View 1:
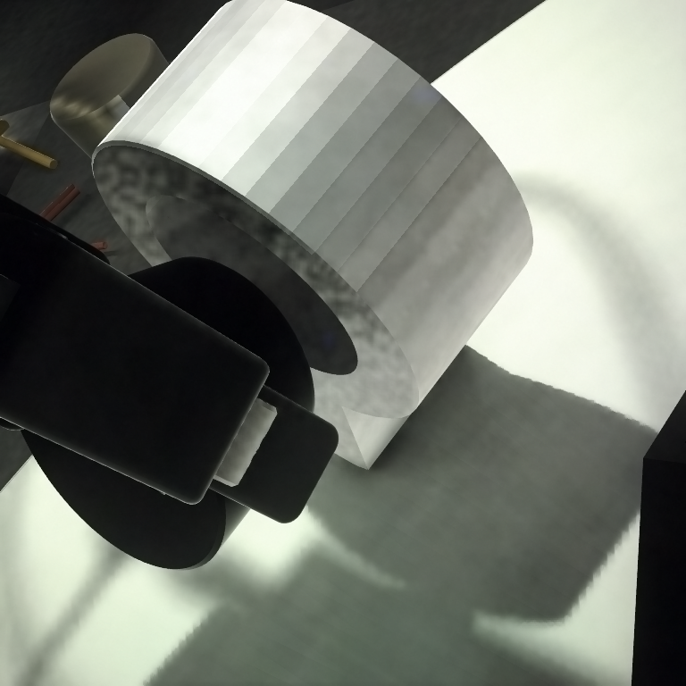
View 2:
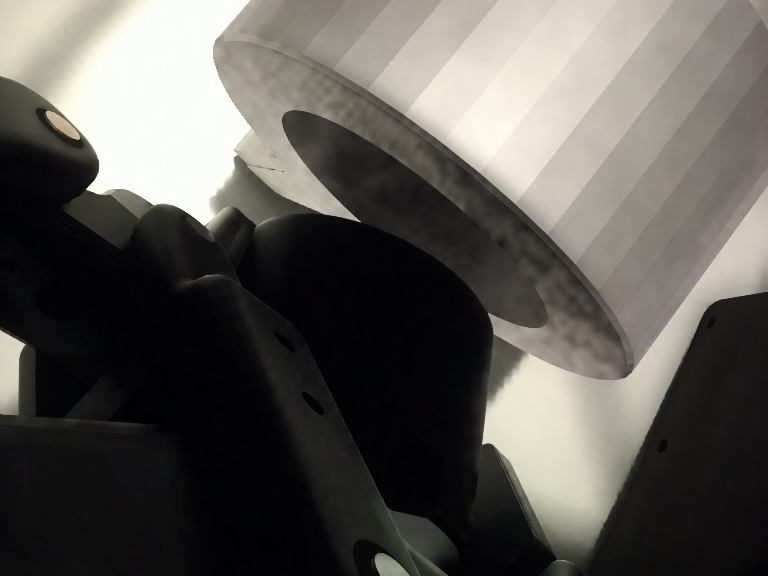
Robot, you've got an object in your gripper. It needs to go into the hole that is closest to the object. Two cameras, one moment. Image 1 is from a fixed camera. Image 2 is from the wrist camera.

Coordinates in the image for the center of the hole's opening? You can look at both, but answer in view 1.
(250, 287)
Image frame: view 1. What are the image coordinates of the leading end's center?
(233, 352)
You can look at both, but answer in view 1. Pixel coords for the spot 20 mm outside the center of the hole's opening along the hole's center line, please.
(193, 357)
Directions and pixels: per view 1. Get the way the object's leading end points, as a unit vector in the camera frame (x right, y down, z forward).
[0.63, -0.49, 0.61]
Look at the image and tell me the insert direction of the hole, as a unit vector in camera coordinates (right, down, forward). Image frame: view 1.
[0.59, -0.75, 0.30]
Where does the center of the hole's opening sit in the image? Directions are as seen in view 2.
(410, 225)
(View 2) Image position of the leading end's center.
(369, 294)
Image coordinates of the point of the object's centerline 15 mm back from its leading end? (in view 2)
(336, 365)
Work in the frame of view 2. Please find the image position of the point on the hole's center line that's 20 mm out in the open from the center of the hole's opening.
(339, 314)
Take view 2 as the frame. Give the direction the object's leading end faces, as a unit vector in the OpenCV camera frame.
[0.37, -0.81, 0.45]
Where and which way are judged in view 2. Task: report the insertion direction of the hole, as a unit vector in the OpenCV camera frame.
[0.62, -0.78, 0.14]
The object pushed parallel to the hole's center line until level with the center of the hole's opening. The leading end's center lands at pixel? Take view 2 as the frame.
(414, 237)
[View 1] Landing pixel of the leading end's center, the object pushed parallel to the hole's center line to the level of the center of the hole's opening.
(271, 306)
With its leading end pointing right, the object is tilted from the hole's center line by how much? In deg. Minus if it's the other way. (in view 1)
12.1
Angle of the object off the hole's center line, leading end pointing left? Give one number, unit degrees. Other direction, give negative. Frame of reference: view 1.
-12.1
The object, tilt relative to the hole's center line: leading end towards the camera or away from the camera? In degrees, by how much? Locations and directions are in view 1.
Away, 20.3°
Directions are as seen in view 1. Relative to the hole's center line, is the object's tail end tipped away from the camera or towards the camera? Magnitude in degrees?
Towards, 20.3°
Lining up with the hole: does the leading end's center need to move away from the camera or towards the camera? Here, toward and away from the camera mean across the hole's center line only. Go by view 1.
Towards
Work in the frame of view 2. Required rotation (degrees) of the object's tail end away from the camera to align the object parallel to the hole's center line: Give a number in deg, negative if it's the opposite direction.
20.2
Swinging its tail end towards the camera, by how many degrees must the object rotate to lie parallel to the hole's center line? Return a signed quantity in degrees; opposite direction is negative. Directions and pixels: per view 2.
-20.2
